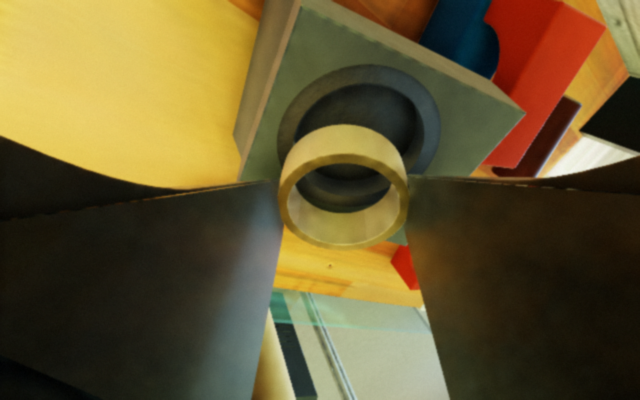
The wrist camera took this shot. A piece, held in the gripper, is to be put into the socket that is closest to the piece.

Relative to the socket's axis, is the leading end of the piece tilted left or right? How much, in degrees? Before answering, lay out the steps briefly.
Leading end at (342, 177)
10 mm back along its center line: (342, 197)
If it were straight, that would be at (346, 197)
The difference has a component of 3.2 px left
At about 3.24 px/mm, that's 3.2 / 3.24 = 1.0 mm
Its tail end leans asin(1.0 / 10) = 6° that way, so its leading end points right
Answer: Right, 6°

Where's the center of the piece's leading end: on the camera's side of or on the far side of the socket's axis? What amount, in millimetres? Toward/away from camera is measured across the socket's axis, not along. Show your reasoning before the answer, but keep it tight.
Leading end at (342, 177), socket at (358, 147)
Gap along the axis ≈ 3.0 mm
Pushed straight in, it lands at (341, 172)
Its miss has a component of 20.5 px away from the camera
Scale that way ≈ 2.48 px/mm
Offset = 20.5 / 2.48 = 8.3 mm
Answer: Far side, 8.3 mm

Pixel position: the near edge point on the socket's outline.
(347, 85)

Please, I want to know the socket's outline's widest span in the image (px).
133 px

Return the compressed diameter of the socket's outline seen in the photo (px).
110 px

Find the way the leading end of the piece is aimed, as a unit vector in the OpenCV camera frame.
[0.05, -0.67, 0.74]

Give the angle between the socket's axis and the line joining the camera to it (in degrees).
34°

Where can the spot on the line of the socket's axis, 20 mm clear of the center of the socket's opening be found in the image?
(369, 187)

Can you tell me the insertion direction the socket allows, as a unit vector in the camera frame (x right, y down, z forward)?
[-0.06, -0.67, 0.74]

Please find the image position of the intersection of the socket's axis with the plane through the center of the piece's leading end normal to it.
(360, 152)
